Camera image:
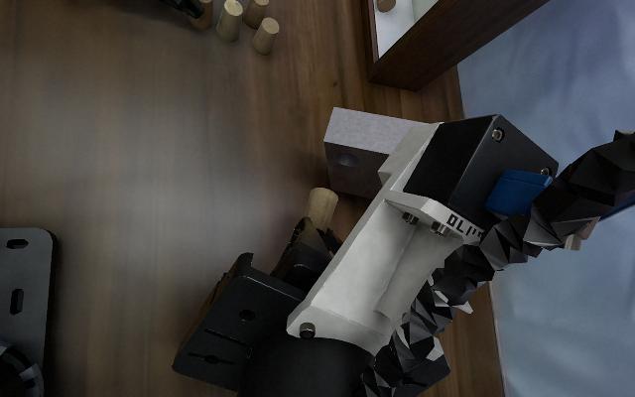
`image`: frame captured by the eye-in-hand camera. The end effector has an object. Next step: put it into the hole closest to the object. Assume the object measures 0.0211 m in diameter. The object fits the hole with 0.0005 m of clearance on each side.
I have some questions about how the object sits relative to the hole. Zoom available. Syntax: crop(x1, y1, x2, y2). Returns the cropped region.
crop(270, 140, 400, 270)
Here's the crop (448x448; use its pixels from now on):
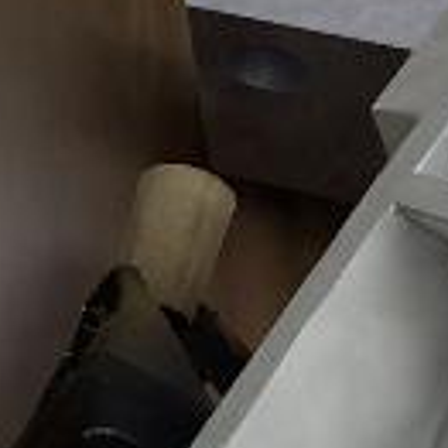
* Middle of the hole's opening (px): (265, 68)
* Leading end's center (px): (187, 191)
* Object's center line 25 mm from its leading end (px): (158, 294)
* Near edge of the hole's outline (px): (272, 46)
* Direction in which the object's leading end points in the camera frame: [0.25, -0.84, 0.48]
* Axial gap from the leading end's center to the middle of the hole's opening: 3.4 cm

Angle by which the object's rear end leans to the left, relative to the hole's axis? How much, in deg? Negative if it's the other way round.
-0.6

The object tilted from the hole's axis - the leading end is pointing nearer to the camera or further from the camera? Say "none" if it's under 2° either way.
Further

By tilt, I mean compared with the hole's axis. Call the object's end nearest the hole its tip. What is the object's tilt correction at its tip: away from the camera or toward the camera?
The tip needs 11.6° toward the camera.
